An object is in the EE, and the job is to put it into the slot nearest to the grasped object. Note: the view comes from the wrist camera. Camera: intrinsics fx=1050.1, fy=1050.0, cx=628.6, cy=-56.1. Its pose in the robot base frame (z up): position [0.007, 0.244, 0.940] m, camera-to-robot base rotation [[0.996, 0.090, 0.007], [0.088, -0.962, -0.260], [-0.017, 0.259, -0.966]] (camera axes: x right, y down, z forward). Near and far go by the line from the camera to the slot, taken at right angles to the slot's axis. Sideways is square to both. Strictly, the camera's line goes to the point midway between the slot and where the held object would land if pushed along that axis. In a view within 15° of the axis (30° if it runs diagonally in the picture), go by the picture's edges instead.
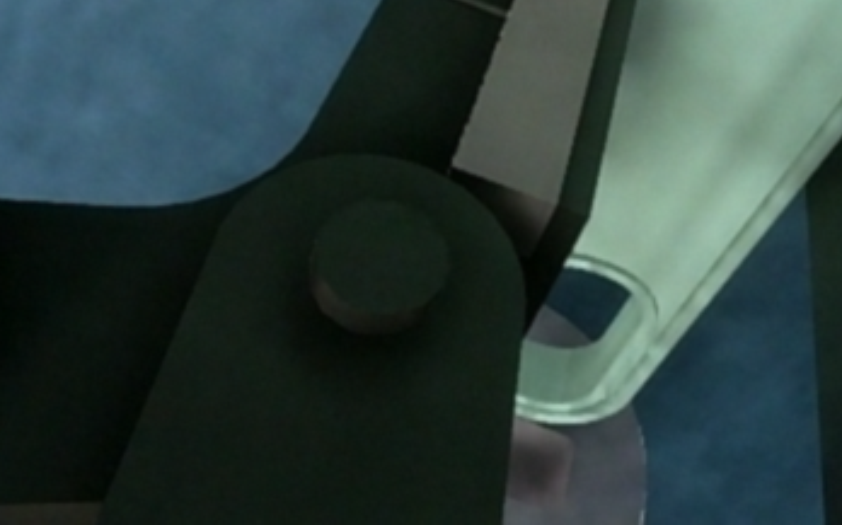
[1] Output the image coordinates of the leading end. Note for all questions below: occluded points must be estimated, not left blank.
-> (517, 385)
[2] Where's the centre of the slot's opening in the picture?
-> (477, 443)
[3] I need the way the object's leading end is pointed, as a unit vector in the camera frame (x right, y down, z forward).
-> [-0.36, 0.73, 0.58]
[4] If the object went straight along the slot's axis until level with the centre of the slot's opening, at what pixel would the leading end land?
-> (496, 421)
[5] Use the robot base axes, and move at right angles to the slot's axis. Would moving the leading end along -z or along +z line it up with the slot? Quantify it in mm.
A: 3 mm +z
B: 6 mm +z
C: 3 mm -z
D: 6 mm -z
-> A
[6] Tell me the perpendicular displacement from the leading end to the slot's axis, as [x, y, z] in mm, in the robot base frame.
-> [-1.7, -0.7, 3.0]
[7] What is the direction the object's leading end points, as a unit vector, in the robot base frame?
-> [-0.29, -0.88, -0.36]
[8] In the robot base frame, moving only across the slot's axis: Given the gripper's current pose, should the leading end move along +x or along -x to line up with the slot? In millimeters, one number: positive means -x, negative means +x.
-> 2
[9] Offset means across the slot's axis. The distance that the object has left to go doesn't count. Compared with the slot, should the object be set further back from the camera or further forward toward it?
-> Further forward
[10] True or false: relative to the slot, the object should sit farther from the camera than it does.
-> False
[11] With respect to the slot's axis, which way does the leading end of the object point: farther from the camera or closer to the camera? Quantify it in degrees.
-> 0.5 degrees farther
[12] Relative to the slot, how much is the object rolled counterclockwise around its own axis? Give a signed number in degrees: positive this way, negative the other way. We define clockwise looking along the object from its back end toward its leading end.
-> 1.0
